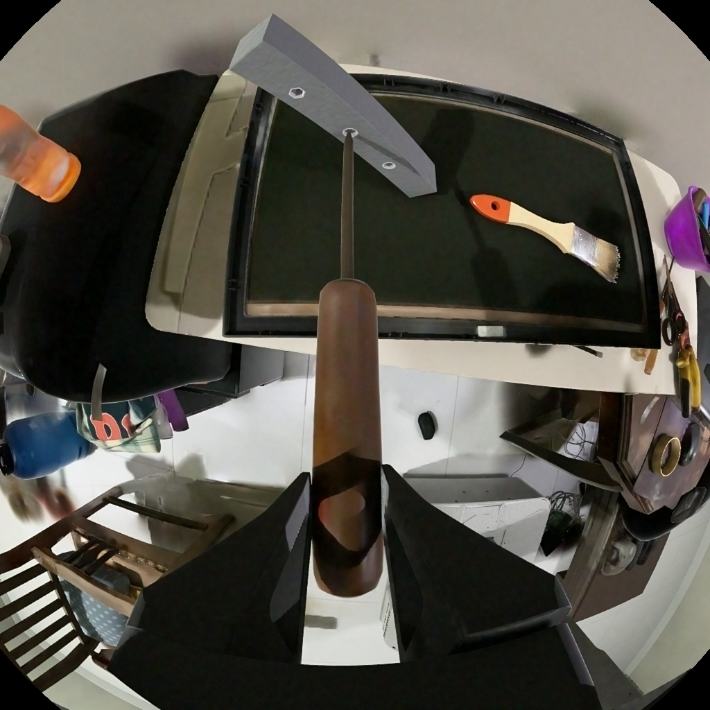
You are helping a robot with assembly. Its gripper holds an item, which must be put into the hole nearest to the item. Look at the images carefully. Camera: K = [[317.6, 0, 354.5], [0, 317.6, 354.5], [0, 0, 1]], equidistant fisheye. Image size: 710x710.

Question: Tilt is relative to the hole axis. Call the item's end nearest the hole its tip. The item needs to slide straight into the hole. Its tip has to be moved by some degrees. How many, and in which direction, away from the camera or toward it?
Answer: 15.2 degrees, toward the camera.
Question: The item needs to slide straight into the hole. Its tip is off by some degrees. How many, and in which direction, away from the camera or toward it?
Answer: 15.2 degrees, away from the camera.
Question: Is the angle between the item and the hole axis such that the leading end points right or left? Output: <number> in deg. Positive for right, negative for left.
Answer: -0.8
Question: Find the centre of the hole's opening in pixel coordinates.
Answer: [350, 132]
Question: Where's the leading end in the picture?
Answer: [348, 133]
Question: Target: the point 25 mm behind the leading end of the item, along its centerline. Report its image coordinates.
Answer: [348, 158]
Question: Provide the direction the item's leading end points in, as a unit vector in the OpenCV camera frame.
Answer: [0.00, -0.97, 0.26]
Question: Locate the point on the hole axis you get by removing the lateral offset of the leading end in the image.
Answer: [350, 135]
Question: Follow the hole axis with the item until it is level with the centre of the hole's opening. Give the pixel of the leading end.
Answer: [348, 131]
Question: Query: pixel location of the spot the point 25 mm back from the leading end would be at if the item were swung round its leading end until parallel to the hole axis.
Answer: [347, 166]
